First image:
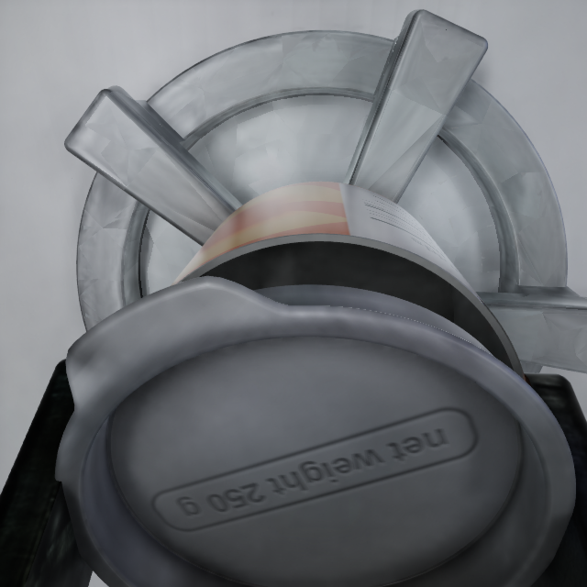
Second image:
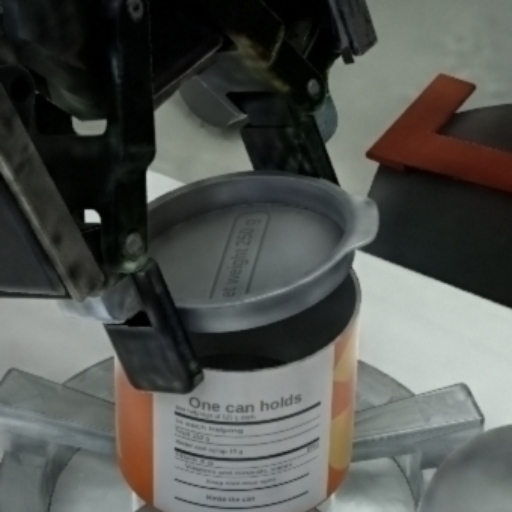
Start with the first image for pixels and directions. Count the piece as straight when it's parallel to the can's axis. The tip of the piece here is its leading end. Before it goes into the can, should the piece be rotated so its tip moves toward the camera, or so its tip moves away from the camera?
It should be rotated so its tip moves away from the camera.

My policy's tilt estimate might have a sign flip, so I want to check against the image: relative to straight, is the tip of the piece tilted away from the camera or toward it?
The tip is tilted toward the camera.

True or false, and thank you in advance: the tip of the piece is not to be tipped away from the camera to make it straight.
False

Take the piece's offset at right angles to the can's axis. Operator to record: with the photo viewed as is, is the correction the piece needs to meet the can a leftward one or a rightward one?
Rightward

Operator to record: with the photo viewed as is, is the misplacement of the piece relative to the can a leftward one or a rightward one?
Leftward
